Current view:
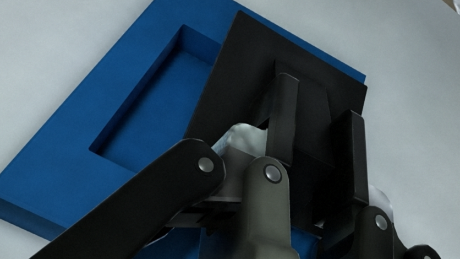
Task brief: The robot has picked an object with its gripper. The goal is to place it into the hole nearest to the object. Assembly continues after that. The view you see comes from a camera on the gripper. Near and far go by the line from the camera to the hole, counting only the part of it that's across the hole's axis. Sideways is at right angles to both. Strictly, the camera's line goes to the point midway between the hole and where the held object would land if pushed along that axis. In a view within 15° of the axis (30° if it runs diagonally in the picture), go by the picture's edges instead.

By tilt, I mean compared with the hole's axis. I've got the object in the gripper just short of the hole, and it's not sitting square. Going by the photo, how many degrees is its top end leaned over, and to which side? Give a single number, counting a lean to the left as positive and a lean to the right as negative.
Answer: -14°
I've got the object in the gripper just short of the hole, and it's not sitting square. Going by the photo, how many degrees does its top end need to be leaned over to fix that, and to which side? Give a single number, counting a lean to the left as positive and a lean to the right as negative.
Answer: 14°
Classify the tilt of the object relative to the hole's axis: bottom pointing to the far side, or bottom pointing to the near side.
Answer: Far side
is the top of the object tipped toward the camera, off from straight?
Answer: yes
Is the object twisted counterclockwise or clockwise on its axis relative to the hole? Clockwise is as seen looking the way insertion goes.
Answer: Counterclockwise
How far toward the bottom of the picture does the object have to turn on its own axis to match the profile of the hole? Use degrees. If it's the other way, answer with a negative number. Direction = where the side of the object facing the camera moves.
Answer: -9
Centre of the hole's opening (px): (220, 119)
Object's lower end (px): (280, 125)
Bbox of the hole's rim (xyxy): [87, 23, 317, 236]
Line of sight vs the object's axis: 34 deg
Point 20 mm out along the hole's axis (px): (236, 92)
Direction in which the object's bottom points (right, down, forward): [-0.59, 0.34, 0.74]
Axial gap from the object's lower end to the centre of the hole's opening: 13.8 mm
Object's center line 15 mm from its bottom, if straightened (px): (295, 105)
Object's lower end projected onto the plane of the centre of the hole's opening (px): (267, 142)
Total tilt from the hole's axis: 16 deg
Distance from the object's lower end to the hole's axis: 20.7 mm
